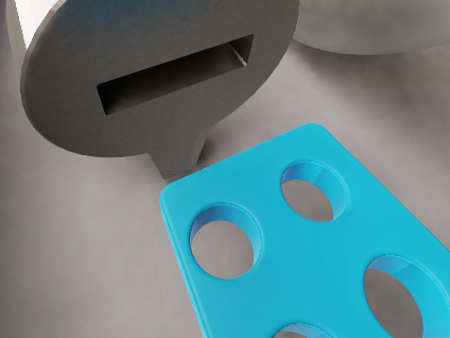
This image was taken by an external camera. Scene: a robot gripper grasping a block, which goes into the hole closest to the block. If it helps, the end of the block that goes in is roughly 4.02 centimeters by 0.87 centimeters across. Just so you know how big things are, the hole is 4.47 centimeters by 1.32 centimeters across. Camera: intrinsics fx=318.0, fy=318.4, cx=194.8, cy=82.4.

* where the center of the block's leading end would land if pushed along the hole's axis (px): (181, 67)
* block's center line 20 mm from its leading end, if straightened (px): (296, 253)
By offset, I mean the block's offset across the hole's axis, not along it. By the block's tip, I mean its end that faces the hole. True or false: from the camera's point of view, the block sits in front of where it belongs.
True
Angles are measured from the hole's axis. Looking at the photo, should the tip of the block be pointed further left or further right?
It should be pointed further right.
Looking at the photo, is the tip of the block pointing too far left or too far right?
It's pointing too far left.
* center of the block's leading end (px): (238, 160)
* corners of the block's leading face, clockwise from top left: (156, 188), (310, 117), (301, 139), (160, 207)
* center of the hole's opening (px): (181, 73)
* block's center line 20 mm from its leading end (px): (299, 250)
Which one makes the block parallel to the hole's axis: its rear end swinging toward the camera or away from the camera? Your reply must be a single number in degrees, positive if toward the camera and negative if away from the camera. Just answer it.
-5
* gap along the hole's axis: 30 mm
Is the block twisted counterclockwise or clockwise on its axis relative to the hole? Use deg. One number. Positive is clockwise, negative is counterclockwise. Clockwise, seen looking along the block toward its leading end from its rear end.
0
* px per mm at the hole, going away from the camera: 2.2
